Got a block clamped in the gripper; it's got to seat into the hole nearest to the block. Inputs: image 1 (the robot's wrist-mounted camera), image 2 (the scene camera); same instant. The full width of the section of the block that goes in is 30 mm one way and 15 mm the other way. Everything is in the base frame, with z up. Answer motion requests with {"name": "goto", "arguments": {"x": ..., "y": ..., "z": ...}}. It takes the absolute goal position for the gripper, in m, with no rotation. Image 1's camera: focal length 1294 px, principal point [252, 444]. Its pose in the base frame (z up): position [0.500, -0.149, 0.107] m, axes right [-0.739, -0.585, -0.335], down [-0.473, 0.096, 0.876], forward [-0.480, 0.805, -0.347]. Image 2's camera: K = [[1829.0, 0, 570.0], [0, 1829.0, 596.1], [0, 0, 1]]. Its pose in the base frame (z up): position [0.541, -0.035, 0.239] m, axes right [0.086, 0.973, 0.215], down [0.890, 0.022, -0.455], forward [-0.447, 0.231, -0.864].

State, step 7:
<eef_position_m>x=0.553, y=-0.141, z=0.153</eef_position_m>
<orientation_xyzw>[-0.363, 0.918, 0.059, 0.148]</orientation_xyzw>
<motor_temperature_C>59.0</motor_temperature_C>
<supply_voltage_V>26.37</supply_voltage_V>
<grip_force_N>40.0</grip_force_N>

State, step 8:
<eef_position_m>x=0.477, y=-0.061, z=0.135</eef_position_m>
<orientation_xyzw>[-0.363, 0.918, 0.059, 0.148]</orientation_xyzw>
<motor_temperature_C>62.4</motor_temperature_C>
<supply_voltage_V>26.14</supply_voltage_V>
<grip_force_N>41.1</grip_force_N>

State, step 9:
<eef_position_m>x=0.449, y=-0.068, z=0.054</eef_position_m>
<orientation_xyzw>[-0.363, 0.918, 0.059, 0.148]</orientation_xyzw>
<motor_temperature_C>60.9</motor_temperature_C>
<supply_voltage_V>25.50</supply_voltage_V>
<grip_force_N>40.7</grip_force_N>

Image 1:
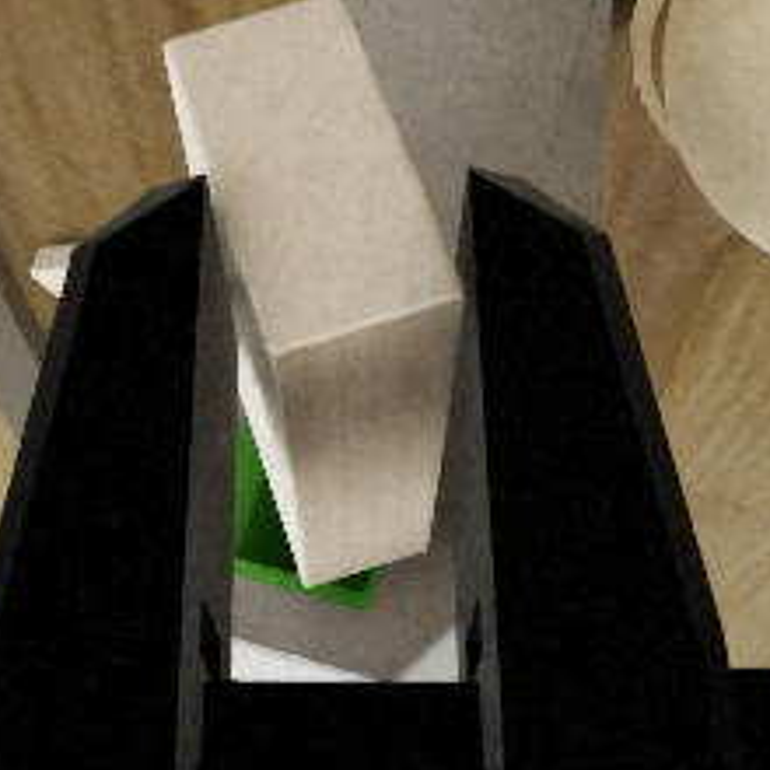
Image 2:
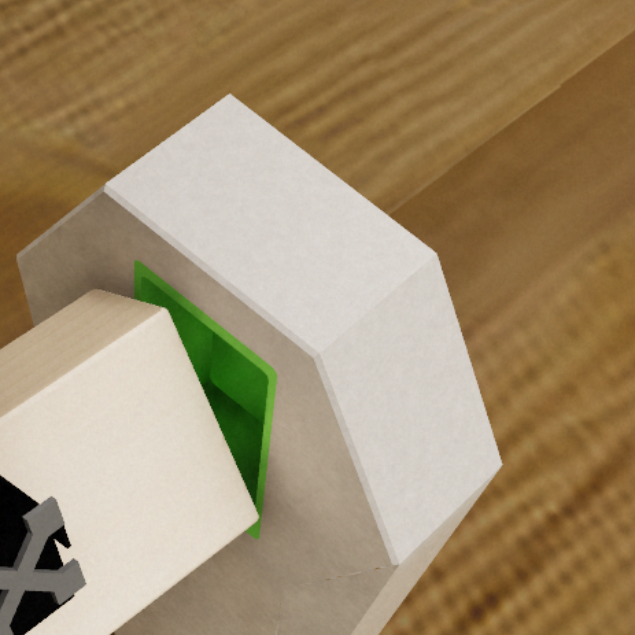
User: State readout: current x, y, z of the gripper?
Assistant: x=0.449, y=-0.068, z=0.054

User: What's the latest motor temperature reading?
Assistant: 60.9 C
